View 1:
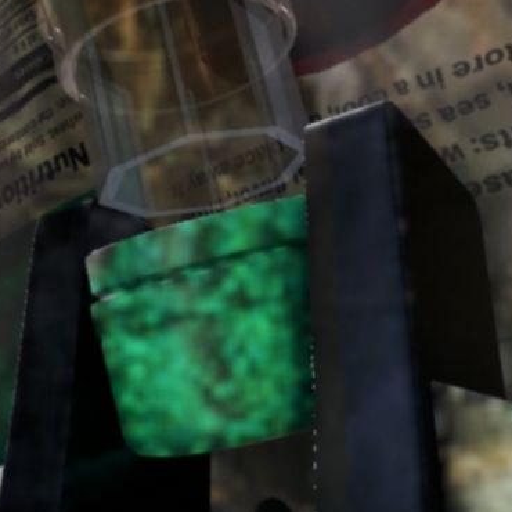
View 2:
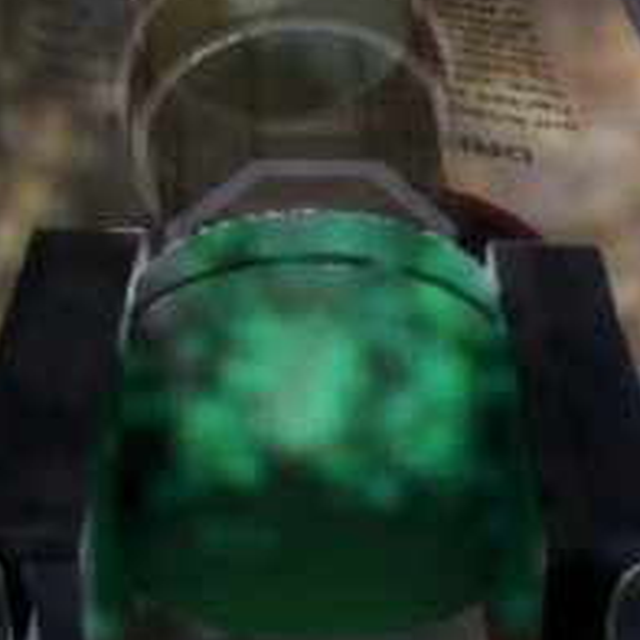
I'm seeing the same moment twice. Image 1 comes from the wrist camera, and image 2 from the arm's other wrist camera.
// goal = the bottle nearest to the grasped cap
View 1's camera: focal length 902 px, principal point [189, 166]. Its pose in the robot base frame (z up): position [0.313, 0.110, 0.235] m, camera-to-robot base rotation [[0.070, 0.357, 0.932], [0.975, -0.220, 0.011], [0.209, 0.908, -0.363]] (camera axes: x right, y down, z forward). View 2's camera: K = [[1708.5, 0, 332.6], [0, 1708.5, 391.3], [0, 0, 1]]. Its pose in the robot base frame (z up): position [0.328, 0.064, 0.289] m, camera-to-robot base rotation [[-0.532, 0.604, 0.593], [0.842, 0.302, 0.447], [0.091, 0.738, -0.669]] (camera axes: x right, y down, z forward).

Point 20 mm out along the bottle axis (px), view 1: [256, 390]
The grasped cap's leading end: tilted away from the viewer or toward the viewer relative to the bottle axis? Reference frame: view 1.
Toward
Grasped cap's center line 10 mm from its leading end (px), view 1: [246, 334]
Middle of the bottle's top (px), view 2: [307, 271]
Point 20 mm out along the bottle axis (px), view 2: [334, 502]
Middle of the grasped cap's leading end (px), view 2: [316, 324]
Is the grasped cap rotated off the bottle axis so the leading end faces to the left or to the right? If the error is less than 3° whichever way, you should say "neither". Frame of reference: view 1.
neither
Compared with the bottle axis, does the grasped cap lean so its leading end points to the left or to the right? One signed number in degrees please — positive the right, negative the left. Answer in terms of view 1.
-1
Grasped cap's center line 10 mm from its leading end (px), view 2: [313, 458]
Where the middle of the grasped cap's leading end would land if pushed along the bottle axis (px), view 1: [207, 175]
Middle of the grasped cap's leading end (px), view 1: [219, 226]
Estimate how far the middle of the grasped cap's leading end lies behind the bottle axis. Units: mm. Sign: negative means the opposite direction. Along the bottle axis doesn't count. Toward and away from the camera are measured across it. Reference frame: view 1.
-0.1
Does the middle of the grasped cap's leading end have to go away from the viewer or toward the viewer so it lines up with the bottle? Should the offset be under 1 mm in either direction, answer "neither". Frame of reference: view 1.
neither
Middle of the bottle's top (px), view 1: [206, 176]
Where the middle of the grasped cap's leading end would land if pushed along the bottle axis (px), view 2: [310, 271]
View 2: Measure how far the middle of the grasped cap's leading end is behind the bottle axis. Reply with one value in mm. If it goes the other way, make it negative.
0.0
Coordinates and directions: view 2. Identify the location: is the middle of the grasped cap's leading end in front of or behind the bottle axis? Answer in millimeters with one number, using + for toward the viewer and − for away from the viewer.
0.0
